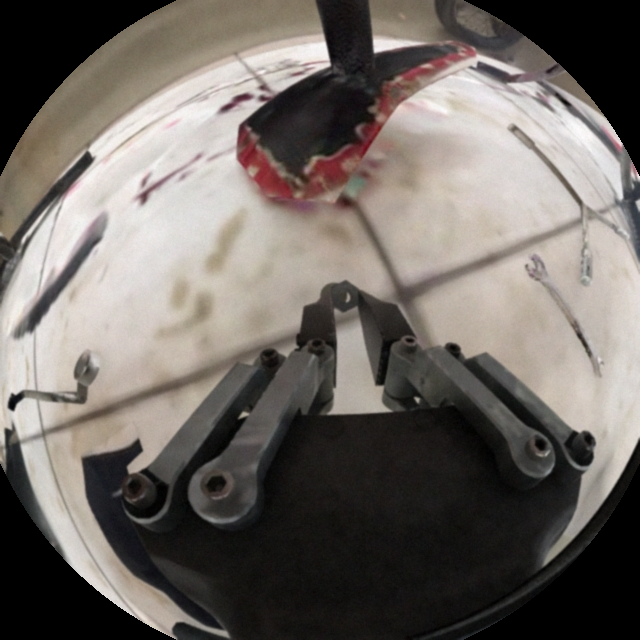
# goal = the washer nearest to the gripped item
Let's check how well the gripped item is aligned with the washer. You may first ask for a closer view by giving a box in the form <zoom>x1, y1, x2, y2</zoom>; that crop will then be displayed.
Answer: <zoom>290, 260, 390, 360</zoom>
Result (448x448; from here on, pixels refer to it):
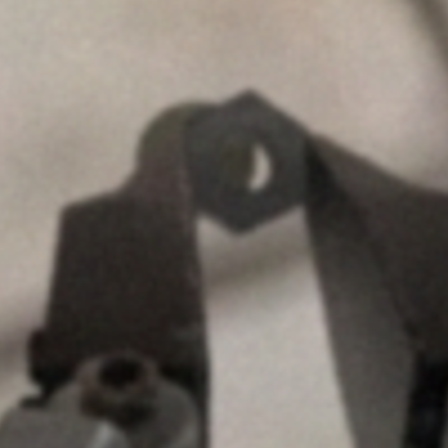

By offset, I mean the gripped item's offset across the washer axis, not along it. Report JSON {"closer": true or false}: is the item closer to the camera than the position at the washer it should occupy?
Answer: {"closer": true}

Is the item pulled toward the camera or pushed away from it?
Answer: pulled

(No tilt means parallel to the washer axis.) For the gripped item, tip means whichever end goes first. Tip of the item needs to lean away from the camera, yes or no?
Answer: No

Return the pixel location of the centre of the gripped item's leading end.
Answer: (240, 169)

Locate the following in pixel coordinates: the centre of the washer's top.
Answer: (196, 156)

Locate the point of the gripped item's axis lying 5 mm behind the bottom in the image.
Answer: (244, 163)

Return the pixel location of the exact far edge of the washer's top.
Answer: (196, 99)

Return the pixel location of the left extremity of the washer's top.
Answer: (135, 156)

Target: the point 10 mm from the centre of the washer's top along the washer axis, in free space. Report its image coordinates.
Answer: (194, 128)

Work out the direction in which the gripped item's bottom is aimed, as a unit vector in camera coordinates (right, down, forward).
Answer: [0.01, 0.05, 1.00]

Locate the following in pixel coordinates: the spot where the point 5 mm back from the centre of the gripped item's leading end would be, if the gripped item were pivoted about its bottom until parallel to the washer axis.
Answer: (241, 155)

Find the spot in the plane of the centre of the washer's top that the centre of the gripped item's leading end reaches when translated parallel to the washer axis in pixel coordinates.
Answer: (239, 186)
